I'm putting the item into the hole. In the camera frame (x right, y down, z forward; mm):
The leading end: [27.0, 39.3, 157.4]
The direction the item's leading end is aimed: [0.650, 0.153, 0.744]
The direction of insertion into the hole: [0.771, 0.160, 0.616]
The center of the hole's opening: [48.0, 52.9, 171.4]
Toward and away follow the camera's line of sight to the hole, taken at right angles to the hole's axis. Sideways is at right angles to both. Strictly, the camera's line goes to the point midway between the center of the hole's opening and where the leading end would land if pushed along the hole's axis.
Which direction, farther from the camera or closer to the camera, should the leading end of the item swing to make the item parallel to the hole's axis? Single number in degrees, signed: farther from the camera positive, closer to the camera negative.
-10
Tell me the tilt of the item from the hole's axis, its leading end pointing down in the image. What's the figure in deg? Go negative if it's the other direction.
-3
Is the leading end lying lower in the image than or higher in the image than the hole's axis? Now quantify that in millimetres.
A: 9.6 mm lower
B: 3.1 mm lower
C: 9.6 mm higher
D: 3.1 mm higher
C
